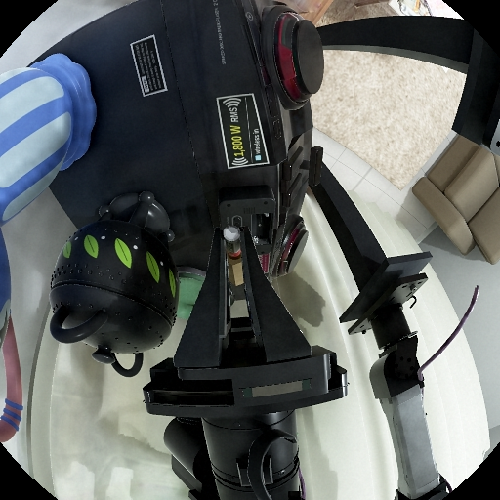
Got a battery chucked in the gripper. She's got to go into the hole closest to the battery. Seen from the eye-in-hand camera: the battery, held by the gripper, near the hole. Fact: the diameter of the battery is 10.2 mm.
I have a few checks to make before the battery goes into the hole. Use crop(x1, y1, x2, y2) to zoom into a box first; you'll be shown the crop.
crop(190, 190, 290, 290)
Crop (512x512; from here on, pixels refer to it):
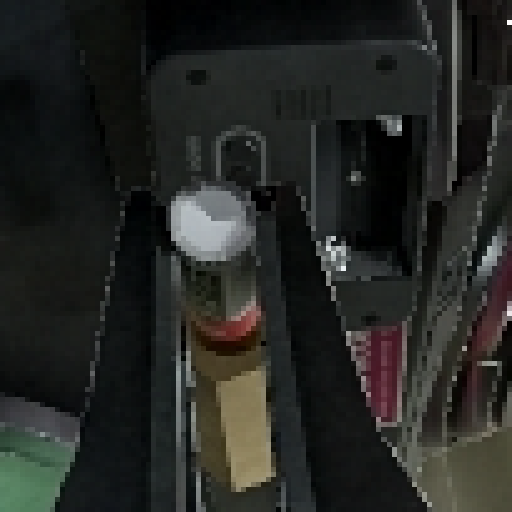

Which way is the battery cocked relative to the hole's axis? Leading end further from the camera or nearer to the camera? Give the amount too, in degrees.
14° further

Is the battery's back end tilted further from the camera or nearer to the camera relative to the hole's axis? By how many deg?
14° nearer

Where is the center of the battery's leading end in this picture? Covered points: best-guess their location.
(225, 310)

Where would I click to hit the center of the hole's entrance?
(229, 314)

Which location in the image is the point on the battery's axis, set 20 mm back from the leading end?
(220, 275)

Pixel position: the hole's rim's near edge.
(234, 355)

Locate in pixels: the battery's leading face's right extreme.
(258, 306)

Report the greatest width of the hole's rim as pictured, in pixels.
90

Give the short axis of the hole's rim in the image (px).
80

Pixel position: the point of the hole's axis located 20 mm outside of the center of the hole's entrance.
(222, 248)

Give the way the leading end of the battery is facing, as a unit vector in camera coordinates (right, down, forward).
[-0.04, 0.24, 0.97]

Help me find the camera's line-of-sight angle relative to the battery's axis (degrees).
14

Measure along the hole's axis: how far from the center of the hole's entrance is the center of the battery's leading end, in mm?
0.8 mm

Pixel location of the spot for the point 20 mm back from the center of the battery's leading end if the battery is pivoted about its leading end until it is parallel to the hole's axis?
(217, 243)

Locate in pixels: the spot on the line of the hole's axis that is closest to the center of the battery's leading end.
(229, 312)

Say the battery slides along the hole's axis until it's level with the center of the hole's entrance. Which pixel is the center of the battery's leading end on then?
(226, 313)

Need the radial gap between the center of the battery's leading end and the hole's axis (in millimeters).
0.6
